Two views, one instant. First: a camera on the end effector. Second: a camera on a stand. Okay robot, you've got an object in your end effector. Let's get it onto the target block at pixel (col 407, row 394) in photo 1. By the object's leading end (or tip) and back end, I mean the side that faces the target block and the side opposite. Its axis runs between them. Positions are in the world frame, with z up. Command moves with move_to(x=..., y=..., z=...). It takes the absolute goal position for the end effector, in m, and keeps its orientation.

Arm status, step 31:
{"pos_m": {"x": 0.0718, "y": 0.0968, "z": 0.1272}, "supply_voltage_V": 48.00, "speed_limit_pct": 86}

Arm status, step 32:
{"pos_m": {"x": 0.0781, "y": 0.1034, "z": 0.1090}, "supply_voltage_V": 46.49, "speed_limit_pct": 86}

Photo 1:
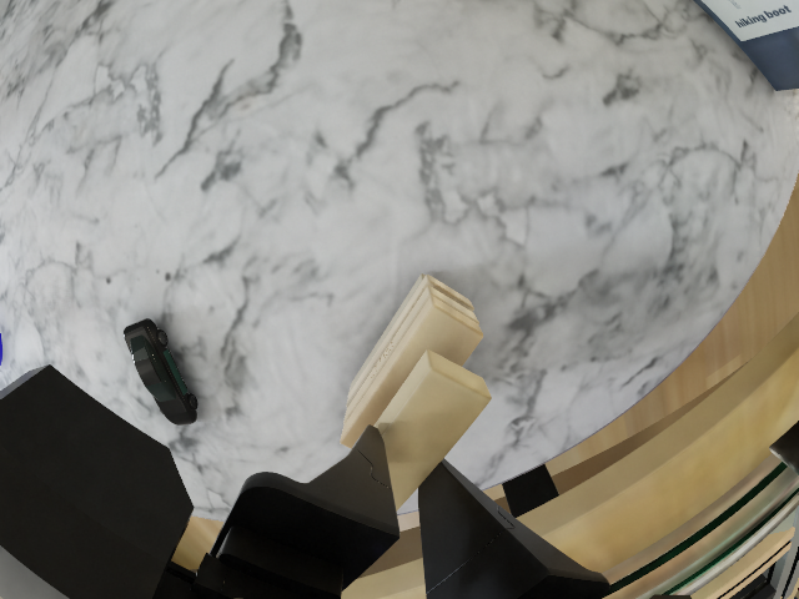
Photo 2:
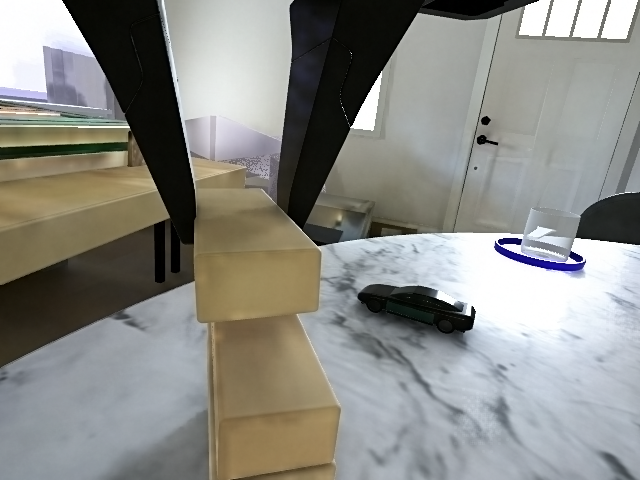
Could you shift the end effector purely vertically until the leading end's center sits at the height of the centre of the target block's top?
move_to(x=0.0781, y=0.1034, z=0.0957)
